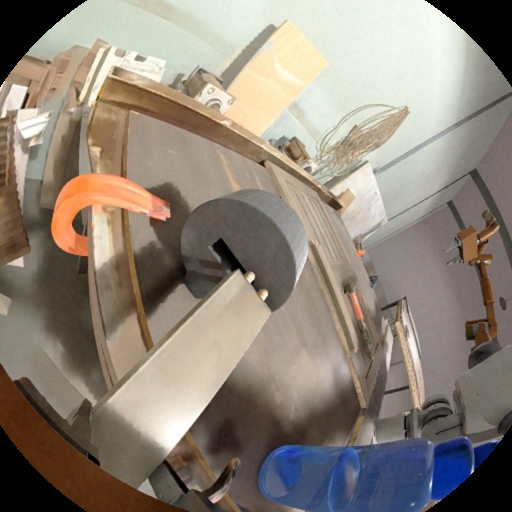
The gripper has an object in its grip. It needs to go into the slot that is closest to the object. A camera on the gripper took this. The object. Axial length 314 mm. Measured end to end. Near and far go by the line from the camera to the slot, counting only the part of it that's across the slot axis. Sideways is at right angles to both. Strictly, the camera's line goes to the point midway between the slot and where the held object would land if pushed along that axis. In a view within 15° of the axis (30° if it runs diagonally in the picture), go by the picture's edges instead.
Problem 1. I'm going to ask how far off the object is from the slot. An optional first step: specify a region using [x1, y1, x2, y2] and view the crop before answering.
[100, 180, 400, 480]
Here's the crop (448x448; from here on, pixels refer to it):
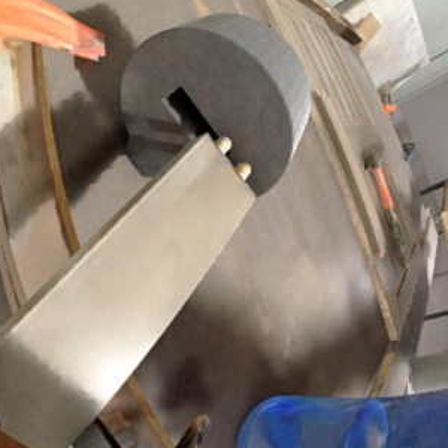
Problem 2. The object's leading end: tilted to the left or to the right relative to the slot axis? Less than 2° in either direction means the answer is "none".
none
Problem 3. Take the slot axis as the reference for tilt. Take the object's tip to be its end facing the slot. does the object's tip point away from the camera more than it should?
no
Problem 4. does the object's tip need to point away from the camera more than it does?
yes
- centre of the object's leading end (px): [235, 154]
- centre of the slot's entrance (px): [195, 126]
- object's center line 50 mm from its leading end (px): [188, 212]
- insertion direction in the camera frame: [0.39, -0.42, 0.82]
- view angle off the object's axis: 47°
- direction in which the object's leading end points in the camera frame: [0.47, -0.48, 0.74]
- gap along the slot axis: 0.24 cm
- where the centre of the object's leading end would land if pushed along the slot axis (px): [237, 152]
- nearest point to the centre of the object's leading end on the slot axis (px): [193, 128]
